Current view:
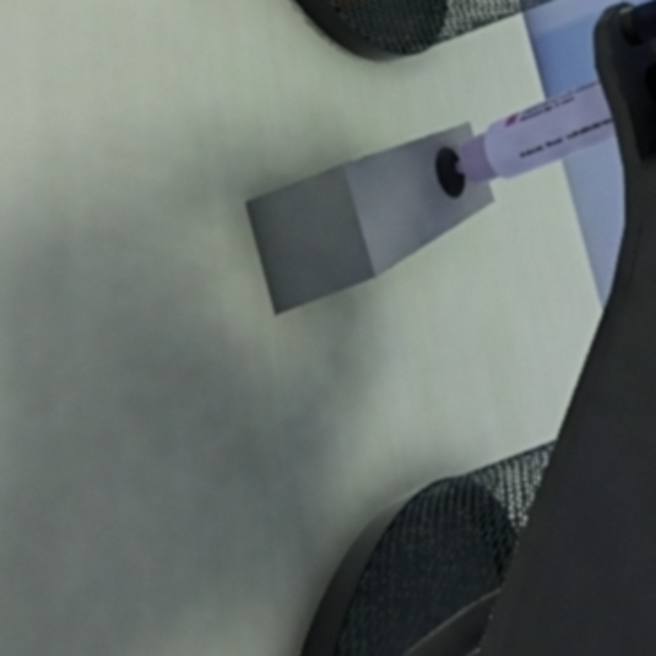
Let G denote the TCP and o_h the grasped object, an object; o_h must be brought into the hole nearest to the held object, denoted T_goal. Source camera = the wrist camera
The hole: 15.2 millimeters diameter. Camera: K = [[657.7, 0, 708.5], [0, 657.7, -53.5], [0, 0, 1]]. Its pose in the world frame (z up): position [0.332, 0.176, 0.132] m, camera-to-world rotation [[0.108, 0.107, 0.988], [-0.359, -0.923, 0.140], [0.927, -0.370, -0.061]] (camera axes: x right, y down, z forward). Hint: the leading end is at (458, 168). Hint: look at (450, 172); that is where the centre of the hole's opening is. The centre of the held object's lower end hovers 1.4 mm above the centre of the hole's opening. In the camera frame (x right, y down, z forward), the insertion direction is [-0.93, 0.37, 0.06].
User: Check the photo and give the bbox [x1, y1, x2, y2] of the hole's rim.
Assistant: [435, 146, 465, 198]

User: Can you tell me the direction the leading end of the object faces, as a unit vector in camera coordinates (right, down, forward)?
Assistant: [-0.89, 0.40, 0.22]

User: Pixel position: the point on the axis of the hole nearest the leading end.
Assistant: (455, 170)

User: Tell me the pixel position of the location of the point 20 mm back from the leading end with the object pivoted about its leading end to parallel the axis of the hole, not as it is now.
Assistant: (519, 144)

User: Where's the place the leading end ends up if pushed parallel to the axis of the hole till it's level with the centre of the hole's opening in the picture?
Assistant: (453, 169)

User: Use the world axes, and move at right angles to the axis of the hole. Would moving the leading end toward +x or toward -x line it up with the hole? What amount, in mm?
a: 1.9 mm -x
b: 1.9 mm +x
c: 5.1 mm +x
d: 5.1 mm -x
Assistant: a

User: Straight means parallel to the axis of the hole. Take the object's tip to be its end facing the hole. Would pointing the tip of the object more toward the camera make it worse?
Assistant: No

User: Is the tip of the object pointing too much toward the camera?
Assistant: No

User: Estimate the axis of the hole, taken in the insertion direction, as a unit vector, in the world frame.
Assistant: [0.00, 0.00, -1.00]

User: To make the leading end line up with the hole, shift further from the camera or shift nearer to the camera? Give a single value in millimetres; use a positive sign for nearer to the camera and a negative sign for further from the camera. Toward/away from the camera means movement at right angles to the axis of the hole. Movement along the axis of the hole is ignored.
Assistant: +1.9
